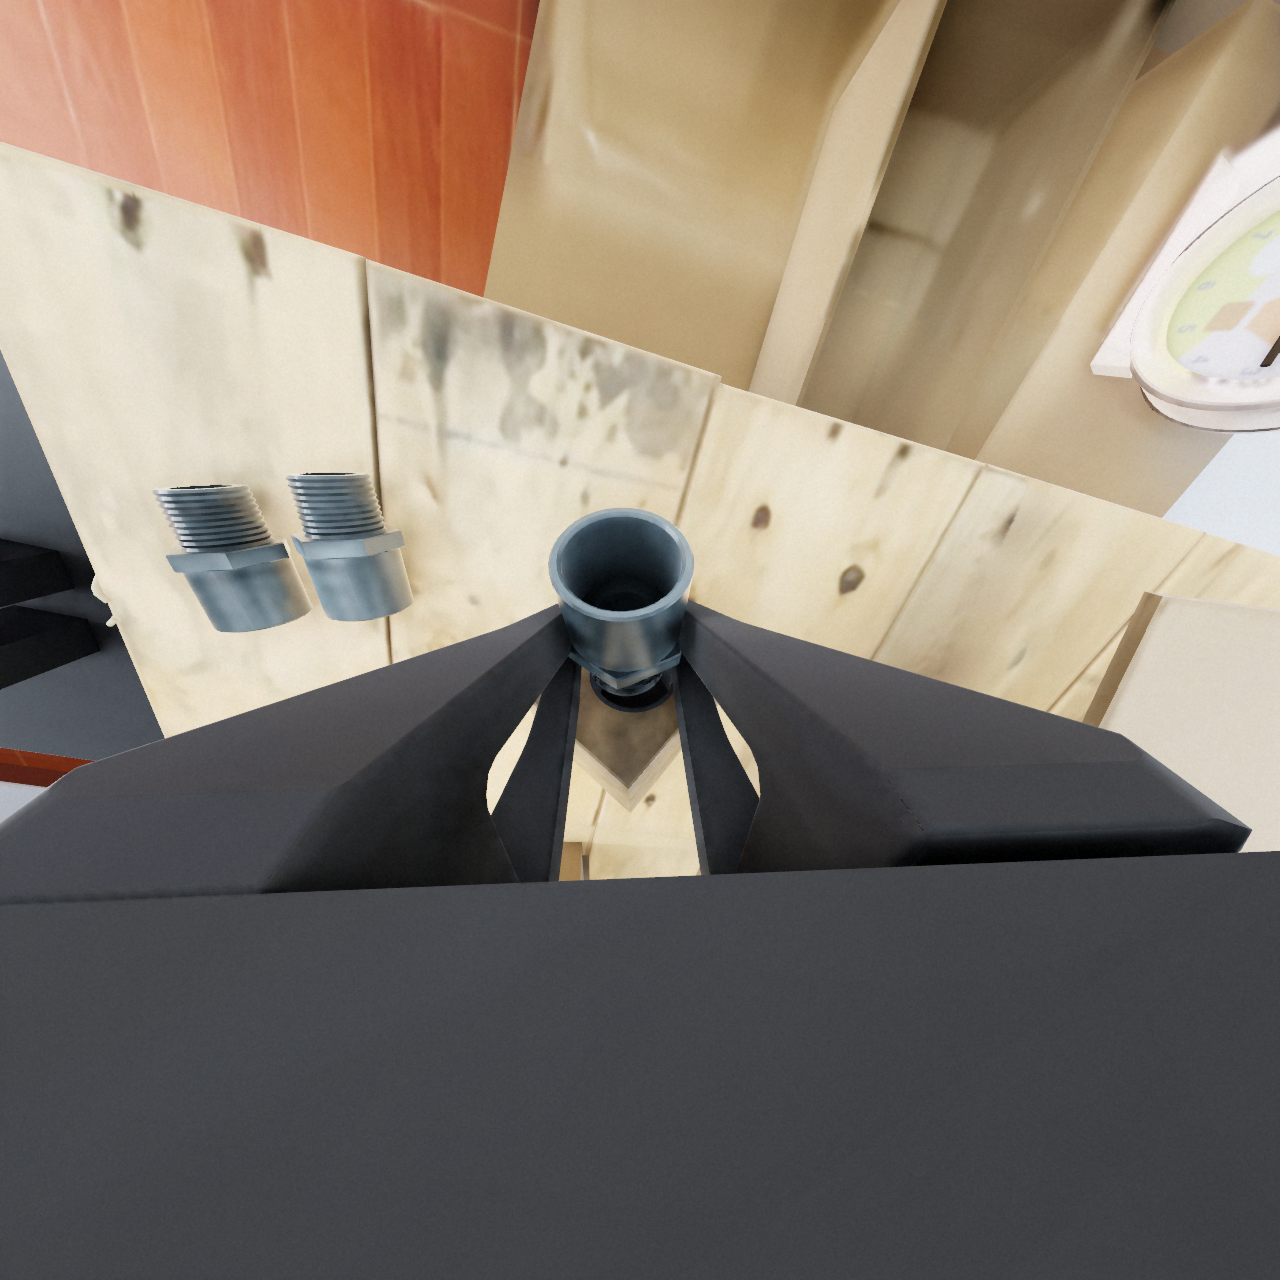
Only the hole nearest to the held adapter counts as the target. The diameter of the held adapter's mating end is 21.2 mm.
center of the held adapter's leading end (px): (627, 661)
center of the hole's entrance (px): (633, 672)
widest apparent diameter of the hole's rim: 79 px
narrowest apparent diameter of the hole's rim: 66 px
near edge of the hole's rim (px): (635, 708)
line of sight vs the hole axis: 34°
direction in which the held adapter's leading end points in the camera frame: [-0.01, 0.48, 0.88]
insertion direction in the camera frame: [0.00, 0.62, 0.78]
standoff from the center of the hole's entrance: 5.4 mm
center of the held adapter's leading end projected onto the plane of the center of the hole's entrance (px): (627, 672)

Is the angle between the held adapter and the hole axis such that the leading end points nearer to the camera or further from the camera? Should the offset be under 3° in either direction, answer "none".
further

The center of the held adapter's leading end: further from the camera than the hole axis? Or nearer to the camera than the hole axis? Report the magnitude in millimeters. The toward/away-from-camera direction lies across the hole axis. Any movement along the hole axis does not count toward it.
further, 0.1 mm
